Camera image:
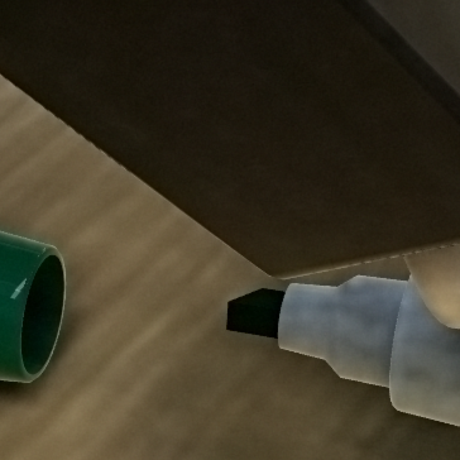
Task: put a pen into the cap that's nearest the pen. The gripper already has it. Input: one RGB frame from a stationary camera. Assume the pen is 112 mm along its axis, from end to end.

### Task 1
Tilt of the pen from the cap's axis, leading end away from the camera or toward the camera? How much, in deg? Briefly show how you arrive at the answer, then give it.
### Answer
If it were straight, the pen would be seen about 77° from end-on
It's seen about 76° from end-on
Its back end leans 77 - 76 = 1° toward the camera, so its leading end points away from the camera
=> away, 1°

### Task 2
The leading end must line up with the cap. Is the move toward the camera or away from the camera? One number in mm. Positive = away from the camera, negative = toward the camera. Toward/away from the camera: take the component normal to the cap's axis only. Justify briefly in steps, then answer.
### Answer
Leading end at (231, 310), cap at (42, 314)
Gap along the axis ≈ 20.7 mm
Pushed straight in, it lands at (54, 278)
Its miss has a component of 4.2 px away from the camera
Scale that way ≈ 2.69 px/mm
Offset = 4.2 / 2.69 = 1.6 mm
=> -1.6
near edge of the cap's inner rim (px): (24, 311)
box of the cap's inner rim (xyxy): [21, 255, 63, 374]
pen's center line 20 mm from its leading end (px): (412, 341)
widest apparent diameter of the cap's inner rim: 121 px
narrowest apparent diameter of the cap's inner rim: 37 px
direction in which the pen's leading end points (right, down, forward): [-0.93, -0.16, 0.33]
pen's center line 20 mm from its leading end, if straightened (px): (412, 343)
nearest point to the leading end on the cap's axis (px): (220, 348)
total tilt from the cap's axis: 1°
